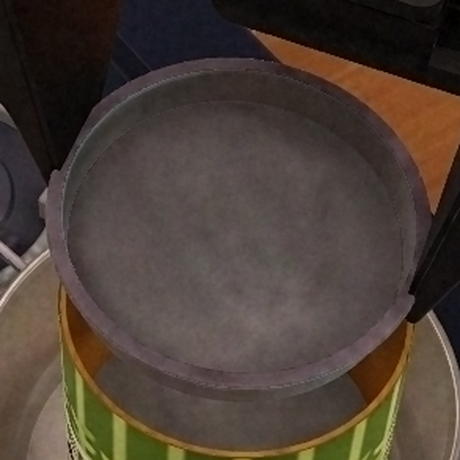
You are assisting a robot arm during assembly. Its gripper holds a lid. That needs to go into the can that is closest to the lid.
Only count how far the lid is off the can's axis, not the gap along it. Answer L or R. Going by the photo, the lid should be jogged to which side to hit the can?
R

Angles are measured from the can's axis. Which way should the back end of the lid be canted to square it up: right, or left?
It should be canted left.

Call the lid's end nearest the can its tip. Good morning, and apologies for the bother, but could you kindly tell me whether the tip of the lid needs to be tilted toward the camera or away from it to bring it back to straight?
Toward
